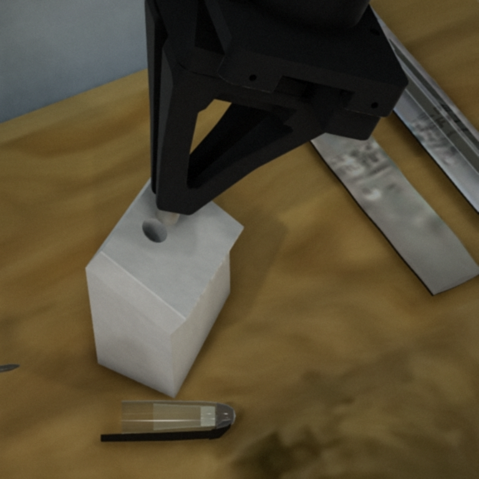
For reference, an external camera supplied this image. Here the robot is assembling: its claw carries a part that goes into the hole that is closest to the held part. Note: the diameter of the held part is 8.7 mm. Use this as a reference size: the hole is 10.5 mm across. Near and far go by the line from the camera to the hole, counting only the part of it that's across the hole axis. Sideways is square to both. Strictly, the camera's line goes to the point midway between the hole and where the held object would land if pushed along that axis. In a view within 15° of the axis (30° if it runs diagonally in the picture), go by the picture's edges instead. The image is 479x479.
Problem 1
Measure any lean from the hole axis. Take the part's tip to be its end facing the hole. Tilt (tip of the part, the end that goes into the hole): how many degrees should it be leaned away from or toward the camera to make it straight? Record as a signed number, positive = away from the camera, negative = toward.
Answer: 9°
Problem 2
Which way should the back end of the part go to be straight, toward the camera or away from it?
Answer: Toward the camera, by 9°.
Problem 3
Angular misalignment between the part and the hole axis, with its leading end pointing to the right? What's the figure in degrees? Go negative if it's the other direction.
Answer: 12
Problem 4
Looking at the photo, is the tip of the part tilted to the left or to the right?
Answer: To the right.
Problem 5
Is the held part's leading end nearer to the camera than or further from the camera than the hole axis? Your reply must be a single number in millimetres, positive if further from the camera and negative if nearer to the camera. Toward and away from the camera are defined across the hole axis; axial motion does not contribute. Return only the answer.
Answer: 7.6
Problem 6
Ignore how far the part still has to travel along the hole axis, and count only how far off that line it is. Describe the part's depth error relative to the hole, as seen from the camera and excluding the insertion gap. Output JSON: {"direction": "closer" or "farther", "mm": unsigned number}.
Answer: {"direction": "farther", "mm": 7.6}
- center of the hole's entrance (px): (154, 230)
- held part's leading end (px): (165, 217)
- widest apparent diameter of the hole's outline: 28 px
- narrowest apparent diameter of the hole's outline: 21 px
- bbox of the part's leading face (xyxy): [154, 209, 176, 225]
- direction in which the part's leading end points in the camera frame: [-0.41, 0.70, 0.59]
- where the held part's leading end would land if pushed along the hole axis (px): (164, 218)
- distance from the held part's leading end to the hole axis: 7.7 mm
